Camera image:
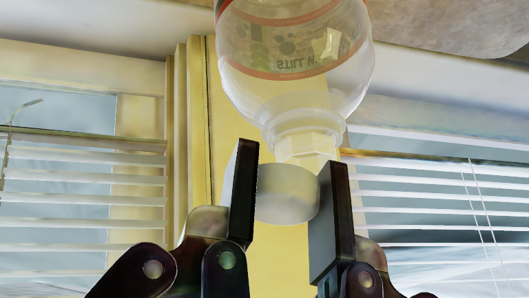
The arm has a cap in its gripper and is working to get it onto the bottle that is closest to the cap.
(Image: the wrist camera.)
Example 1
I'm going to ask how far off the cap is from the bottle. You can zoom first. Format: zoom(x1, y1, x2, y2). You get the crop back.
zoom(160, 70, 360, 270)
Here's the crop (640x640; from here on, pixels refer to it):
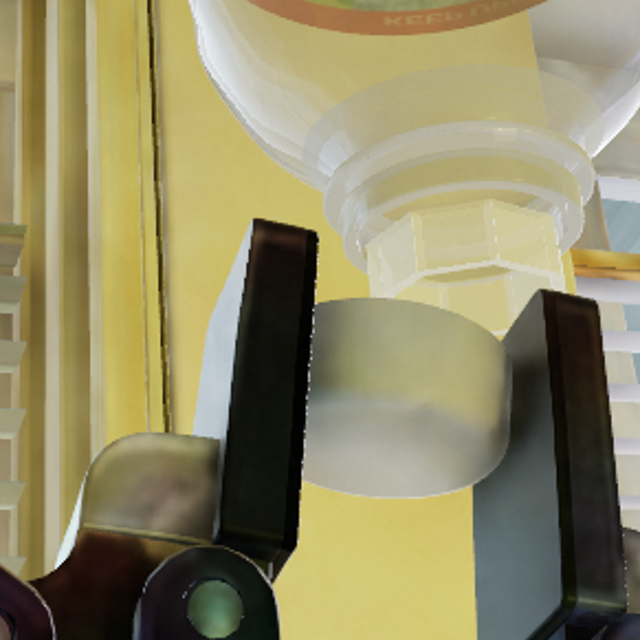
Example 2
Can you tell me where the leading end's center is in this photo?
(384, 361)
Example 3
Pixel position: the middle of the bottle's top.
(470, 303)
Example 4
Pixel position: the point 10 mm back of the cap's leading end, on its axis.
(378, 444)
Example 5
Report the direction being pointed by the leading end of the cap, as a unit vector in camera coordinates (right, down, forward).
[0.09, -0.84, 0.54]
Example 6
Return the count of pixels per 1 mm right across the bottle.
8.9
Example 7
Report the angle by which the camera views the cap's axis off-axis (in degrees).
62
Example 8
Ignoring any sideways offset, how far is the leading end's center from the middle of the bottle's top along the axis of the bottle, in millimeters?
6.6 mm
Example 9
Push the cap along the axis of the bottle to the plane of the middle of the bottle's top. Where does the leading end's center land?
(379, 306)
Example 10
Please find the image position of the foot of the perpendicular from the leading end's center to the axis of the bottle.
(477, 358)
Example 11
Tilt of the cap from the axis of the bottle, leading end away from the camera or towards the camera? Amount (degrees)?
8° away
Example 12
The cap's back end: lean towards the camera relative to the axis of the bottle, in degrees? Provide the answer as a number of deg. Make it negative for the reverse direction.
8
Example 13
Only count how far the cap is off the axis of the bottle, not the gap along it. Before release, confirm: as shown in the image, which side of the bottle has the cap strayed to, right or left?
Left
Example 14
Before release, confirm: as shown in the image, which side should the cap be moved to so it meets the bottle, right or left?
Right
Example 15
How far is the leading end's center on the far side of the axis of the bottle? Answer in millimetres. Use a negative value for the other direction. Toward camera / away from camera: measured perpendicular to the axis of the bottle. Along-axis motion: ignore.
-1.7
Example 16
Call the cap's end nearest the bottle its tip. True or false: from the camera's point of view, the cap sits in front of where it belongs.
True
